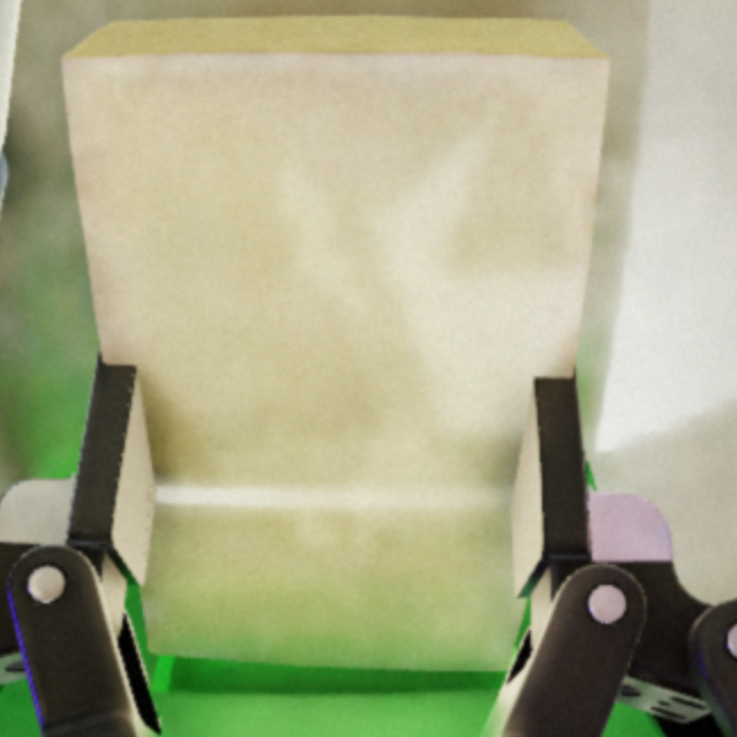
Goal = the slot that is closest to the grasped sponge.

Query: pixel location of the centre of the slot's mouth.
[336, 639]
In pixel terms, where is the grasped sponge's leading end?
[331, 623]
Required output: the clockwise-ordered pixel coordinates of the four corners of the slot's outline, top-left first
[172, 589], [506, 581], [520, 687], [150, 691]
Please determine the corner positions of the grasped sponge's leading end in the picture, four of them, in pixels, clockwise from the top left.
[171, 571], [498, 582], [509, 672], [148, 657]
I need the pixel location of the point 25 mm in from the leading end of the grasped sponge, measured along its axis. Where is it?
[334, 529]
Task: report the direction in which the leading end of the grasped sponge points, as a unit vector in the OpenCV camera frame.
[0.05, 0.89, 0.44]
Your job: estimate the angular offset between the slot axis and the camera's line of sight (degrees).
38
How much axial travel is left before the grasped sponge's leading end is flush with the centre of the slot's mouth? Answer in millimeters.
5.7 mm
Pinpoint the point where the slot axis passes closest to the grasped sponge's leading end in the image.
[334, 622]
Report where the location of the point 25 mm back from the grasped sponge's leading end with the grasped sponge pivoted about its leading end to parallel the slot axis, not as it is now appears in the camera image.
[324, 535]
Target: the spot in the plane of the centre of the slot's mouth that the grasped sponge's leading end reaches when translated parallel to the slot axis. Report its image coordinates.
[333, 640]
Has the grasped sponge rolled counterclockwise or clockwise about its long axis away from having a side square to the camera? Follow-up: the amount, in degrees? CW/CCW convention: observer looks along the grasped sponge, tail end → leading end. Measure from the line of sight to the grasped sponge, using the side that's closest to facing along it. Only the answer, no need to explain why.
1° clockwise
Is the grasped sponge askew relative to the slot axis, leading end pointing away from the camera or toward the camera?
Toward
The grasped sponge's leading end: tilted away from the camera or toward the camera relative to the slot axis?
Toward
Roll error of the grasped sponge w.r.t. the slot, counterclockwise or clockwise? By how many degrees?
1° clockwise
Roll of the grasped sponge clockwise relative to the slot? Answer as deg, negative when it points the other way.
1
